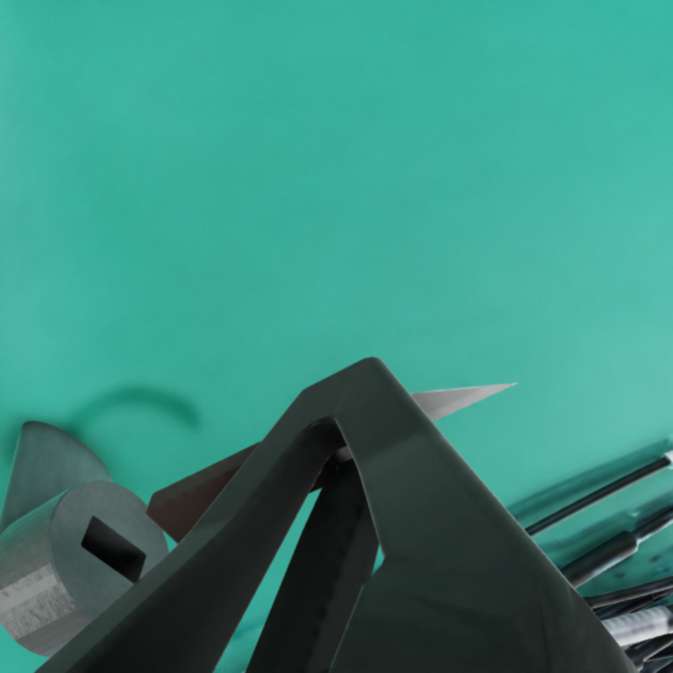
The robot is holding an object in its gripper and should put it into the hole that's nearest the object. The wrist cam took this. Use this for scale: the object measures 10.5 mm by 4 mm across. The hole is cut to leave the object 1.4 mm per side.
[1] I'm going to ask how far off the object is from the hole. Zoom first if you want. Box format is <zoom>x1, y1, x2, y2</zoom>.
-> <zoom>30, 450, 250, 670</zoom>
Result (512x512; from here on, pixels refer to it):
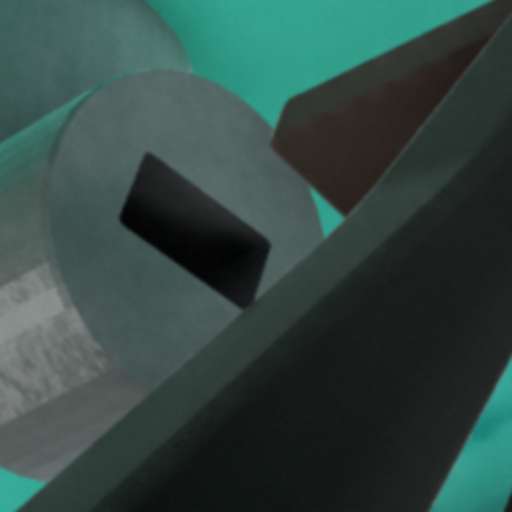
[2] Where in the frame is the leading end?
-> (312,170)
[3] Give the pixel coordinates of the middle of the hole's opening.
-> (198,232)
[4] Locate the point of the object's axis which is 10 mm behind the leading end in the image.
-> (417,121)
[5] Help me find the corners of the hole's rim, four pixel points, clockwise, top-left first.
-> (146,149), (272,242), (249,315), (117,221)
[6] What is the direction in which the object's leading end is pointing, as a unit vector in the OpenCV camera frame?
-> [-0.83, 0.43, 0.36]
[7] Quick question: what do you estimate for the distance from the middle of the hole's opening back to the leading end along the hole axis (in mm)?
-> 12.7 mm
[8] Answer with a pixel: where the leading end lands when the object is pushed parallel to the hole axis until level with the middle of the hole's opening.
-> (194,232)
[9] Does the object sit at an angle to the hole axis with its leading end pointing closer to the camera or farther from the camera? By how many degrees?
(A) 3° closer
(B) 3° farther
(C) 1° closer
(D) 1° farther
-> A
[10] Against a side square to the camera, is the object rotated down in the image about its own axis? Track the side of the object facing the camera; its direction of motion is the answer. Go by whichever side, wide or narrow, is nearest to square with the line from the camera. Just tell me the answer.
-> Yes
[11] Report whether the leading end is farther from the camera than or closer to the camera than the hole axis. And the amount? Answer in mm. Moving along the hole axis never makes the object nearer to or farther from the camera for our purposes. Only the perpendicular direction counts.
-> Closer, 0.3 mm
